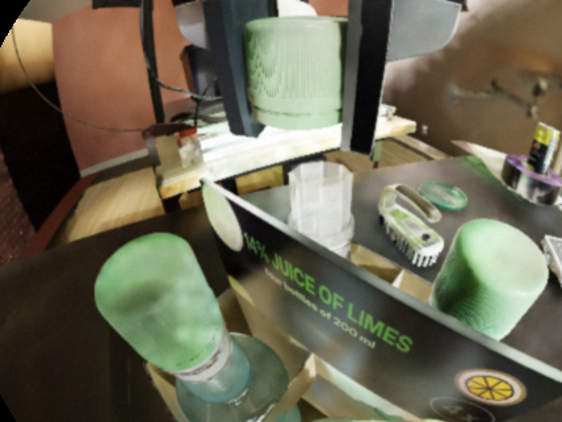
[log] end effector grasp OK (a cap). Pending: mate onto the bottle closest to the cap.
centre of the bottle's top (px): [320, 173]
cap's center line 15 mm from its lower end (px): [302, 50]
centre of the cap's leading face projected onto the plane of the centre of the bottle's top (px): [305, 187]
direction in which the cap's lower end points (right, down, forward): [-0.03, 0.66, 0.75]

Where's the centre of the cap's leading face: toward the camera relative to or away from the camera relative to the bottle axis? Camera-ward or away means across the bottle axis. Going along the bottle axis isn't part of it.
toward

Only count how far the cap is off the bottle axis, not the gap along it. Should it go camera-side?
No.
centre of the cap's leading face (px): [302, 107]
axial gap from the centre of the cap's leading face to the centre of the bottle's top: 23 mm

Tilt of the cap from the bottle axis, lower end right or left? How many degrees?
1 degree left

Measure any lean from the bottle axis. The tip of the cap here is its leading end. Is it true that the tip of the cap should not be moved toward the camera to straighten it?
No

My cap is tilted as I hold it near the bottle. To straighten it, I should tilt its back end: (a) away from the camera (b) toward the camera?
a
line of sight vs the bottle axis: 64 degrees

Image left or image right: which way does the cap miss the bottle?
Image left

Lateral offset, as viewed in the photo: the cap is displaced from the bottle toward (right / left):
Left
